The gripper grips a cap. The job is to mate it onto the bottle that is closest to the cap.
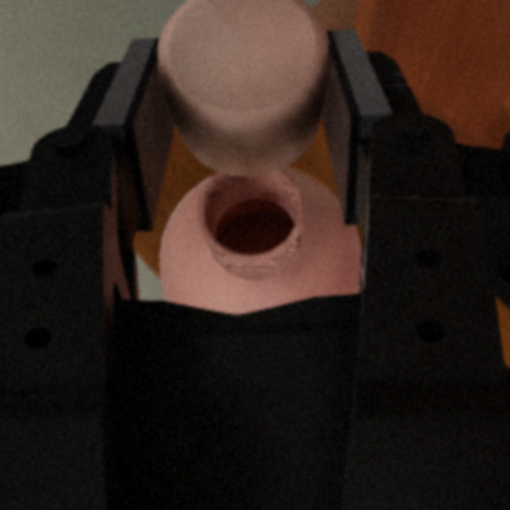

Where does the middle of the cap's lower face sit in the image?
[247, 107]
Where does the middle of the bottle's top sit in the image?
[250, 209]
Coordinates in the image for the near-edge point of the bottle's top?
[258, 261]
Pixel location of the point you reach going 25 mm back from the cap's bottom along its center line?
[243, 51]
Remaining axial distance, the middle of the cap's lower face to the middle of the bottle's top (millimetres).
36 mm
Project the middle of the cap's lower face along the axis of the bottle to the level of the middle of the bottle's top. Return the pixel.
[255, 168]
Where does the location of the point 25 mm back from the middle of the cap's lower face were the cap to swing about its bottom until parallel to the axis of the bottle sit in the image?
[239, 44]
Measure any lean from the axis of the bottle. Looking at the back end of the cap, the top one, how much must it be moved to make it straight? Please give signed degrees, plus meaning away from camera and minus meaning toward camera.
+4°
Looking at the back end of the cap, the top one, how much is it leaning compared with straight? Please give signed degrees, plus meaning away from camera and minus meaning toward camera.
-4°
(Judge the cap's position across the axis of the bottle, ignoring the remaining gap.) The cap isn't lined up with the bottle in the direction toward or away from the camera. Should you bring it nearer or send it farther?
Nearer
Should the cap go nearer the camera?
Yes
